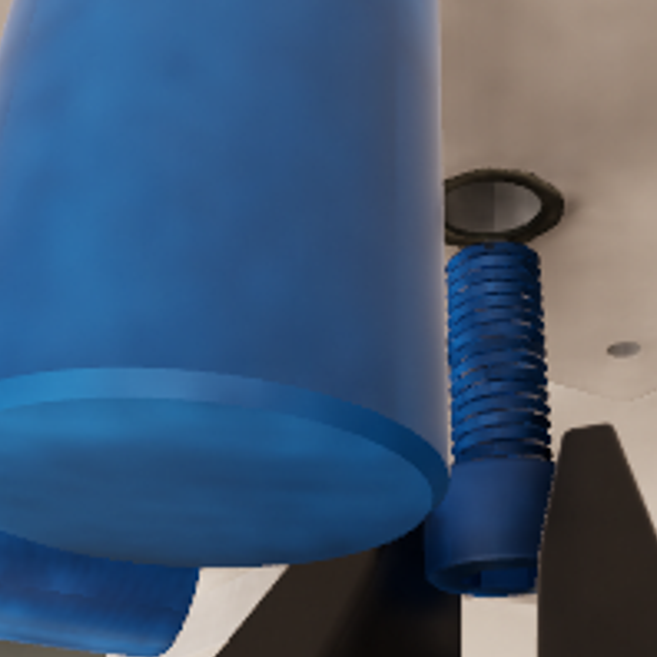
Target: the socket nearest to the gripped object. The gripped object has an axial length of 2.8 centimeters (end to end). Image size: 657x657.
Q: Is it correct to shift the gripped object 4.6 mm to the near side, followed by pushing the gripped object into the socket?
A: Yes. It's already straight, so go ahead.
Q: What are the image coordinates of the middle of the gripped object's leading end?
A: (492, 262)
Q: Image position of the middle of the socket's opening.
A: (489, 211)
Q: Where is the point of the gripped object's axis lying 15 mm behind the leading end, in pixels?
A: (499, 423)
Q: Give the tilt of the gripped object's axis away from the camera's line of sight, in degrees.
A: 60 deg
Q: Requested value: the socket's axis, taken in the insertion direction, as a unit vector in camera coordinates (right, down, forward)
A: [-0.04, -0.91, 0.41]
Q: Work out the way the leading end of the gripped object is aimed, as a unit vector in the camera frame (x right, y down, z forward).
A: [-0.04, -0.92, 0.39]
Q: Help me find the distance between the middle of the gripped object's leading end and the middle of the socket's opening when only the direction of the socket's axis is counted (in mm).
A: 2.3 mm
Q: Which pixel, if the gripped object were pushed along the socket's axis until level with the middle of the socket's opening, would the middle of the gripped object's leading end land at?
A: (491, 240)
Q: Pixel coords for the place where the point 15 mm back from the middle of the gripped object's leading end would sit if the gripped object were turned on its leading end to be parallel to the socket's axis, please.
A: (500, 422)
